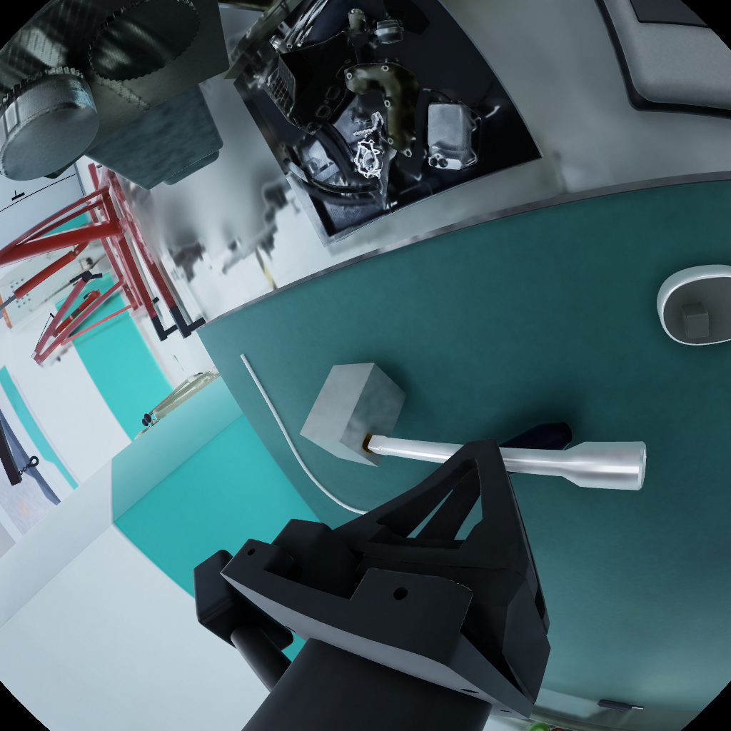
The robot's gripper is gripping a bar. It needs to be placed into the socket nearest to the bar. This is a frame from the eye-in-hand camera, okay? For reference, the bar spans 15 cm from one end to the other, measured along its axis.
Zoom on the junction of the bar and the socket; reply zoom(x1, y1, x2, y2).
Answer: zoom(330, 390, 430, 490)
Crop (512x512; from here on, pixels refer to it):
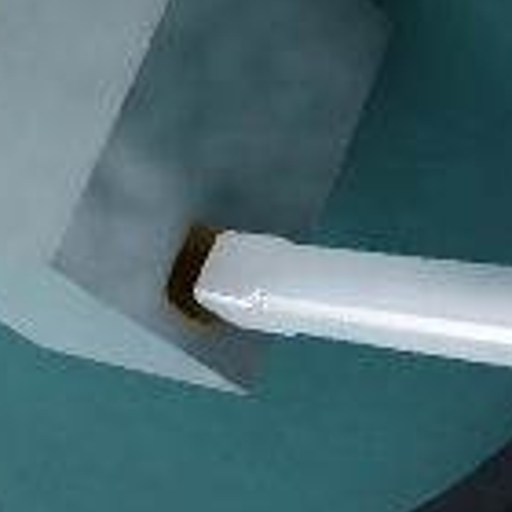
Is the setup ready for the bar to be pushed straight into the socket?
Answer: Not yet. Tilt the bar's back end 9° away from the camera, pivoting on its leading end. Move the bar 1 mm toward the camera. Then guide it straight in.
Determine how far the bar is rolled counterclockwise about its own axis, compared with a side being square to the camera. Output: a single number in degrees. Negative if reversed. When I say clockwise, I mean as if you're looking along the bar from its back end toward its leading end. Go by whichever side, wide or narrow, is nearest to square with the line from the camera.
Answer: -19
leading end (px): (227, 278)
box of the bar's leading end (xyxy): [184, 226, 268, 329]
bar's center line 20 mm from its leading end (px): (338, 293)
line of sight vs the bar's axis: 38°
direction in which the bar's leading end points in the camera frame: [-0.59, 0.10, 0.80]
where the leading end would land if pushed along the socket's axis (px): (208, 275)
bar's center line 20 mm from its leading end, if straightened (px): (356, 298)
